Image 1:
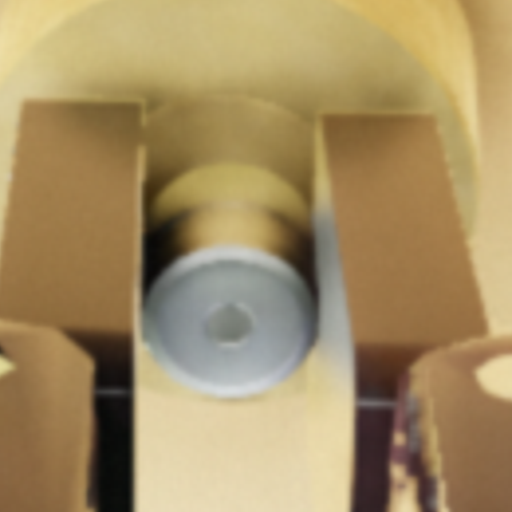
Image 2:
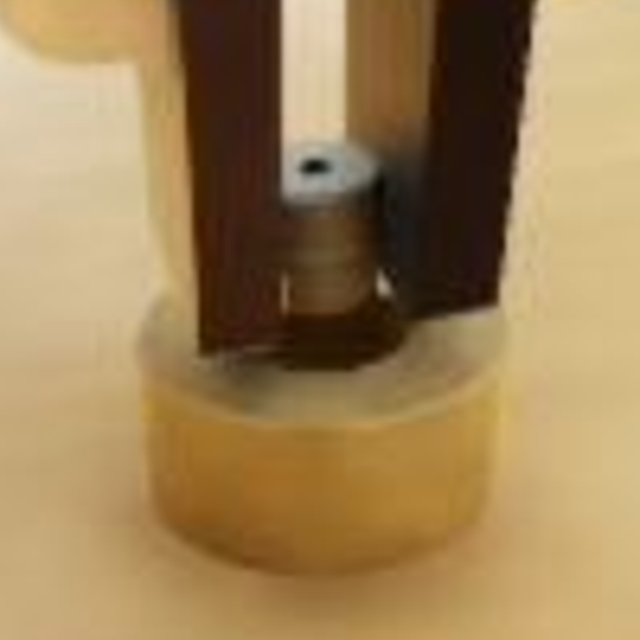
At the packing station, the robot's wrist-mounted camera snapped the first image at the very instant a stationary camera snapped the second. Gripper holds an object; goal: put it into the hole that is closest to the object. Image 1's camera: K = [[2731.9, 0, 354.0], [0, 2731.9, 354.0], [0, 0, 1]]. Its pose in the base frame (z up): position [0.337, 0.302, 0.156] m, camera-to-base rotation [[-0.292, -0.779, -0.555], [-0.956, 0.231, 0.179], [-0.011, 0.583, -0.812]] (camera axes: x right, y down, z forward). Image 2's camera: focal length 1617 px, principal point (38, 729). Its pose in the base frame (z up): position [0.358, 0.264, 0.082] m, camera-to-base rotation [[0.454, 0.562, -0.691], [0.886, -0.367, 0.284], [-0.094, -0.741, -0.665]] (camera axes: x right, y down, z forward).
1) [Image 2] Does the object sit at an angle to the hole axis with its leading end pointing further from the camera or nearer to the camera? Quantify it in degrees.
6° further
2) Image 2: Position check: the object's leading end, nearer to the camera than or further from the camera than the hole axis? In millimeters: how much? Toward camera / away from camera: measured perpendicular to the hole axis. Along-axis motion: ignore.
0.2 mm nearer
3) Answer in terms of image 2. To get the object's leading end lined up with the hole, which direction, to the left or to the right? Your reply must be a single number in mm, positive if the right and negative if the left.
0.5
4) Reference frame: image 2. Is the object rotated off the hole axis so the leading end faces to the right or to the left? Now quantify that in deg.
1° right
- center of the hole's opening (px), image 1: (224, 201)
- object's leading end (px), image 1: (229, 238)
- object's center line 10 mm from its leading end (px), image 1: (229, 321)
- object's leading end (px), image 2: (315, 281)
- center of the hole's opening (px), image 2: (320, 326)
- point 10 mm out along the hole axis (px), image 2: (323, 214)
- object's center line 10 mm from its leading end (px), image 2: (315, 171)
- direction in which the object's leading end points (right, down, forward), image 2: [0.13, 0.67, 0.73]
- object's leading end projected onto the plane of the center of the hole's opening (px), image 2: (314, 327)
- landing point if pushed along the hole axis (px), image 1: (232, 201)
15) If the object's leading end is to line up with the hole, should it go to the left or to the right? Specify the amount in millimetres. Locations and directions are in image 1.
0.5 mm left
